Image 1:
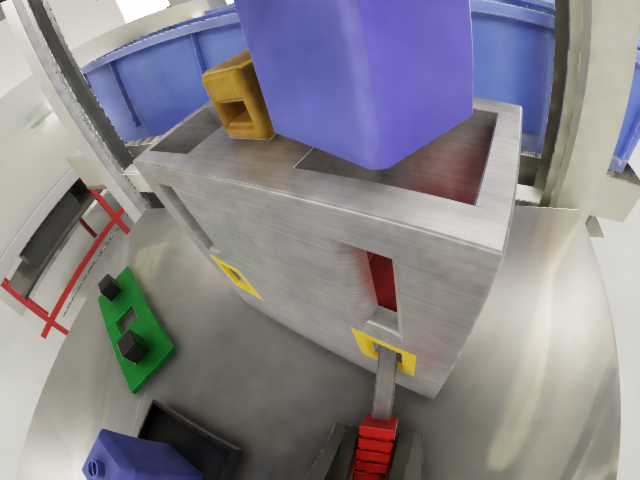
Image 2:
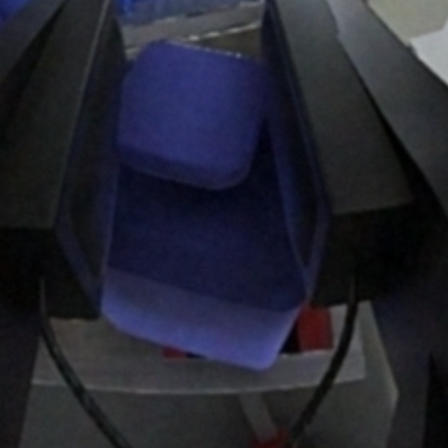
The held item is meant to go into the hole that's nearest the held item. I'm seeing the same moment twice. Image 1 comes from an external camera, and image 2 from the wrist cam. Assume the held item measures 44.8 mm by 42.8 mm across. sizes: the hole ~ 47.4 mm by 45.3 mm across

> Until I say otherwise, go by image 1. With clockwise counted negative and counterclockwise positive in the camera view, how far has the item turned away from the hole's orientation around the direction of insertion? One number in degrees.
-17°
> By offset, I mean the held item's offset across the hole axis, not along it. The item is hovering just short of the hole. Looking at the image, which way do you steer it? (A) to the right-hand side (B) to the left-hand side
A
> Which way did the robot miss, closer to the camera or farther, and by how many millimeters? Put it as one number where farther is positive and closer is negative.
+3.5 mm
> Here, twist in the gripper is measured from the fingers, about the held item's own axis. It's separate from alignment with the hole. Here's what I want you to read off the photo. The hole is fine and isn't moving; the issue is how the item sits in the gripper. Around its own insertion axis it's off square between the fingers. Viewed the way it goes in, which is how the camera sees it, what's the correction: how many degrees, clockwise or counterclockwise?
19 degrees counterclockwise
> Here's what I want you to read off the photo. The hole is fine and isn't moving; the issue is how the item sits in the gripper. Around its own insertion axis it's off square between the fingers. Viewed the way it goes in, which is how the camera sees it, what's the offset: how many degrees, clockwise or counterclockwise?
19 degrees clockwise
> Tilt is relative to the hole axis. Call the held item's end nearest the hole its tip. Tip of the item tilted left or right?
Left
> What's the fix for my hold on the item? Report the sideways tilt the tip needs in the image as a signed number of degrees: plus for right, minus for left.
3°
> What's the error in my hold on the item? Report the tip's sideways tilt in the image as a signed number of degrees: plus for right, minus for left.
-3°
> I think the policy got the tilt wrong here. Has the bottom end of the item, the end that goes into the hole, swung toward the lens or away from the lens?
toward
